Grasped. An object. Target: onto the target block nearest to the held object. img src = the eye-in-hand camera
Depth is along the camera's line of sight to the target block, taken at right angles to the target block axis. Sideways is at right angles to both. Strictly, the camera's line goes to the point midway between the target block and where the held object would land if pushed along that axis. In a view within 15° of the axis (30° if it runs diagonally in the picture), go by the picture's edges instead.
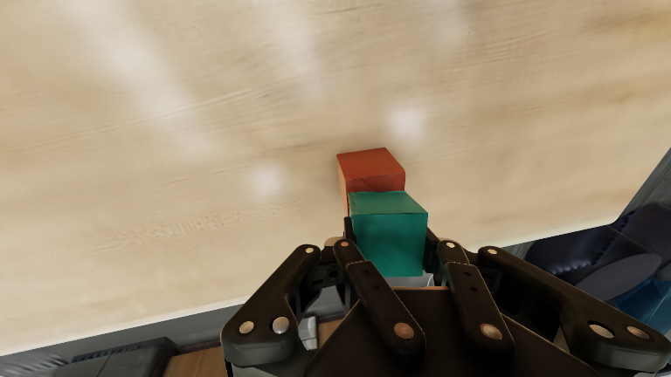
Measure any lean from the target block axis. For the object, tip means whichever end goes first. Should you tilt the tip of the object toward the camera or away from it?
toward
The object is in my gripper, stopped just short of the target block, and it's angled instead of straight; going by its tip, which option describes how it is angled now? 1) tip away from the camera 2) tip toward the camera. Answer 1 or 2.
1
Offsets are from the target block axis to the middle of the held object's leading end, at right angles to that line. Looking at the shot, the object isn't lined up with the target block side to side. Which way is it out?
Left
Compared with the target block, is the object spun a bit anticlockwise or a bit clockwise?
clockwise
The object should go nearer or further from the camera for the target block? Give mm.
Nearer, 4.6 mm.
